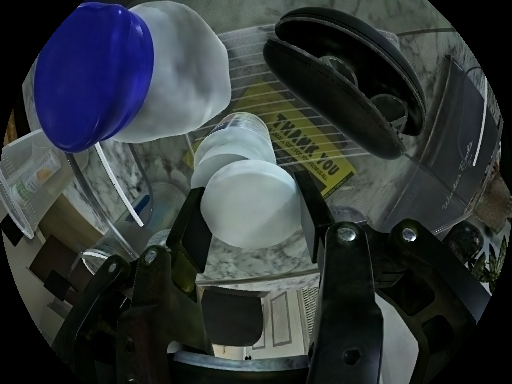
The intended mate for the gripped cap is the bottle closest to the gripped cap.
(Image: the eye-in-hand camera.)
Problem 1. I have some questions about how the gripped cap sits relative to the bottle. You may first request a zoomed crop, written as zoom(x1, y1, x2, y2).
zoom(120, 100, 360, 340)
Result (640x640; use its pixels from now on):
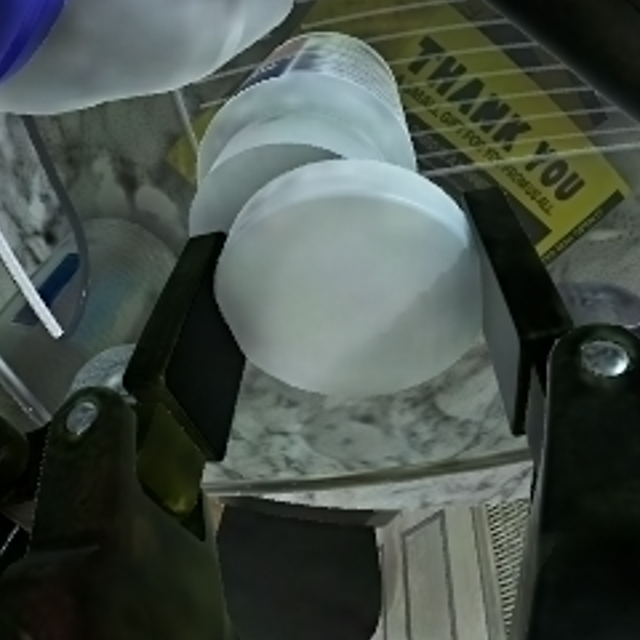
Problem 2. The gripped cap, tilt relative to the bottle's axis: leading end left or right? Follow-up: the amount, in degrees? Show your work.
Leading end at (352, 274)
10 mm back along its center line: (350, 312)
If it were straight, that would be at (351, 311)
The difference has a component of 0.7 px left
At about 5.99 px/mm, that's 0.7 / 5.99 = 0.1 mm
Its tail end leans asin(0.1 / 10) = 1° that way, so its leading end points right
=> Right, 1°
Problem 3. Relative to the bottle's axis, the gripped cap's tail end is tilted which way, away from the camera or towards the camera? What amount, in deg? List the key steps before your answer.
If it were straight, the gripped cap would be seen about 38° from end-on
It's seen about 39° from end-on
Its tail end leans 39 - 38 = 1° away from the camera, so its leading end points towards the camera
=> Away, 1°
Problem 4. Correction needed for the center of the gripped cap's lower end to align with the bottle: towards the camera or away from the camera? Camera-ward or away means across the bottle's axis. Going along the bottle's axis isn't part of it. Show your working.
Leading end at (352, 274), bottle at (292, 244)
Gap along the axis ≈ 4.5 mm
Pushed straight on, it lands at (352, 260)
Its miss has a component of 9.0 px away from the camera
Scale that way ≈ 4.29 px/mm
Offset = 9.0 / 4.29 = 2.1 mm
=> Towards
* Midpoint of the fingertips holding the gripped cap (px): (349, 248)
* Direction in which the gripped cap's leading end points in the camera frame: [0.01, -0.58, 0.82]
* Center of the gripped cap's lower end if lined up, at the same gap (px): (289, 258)
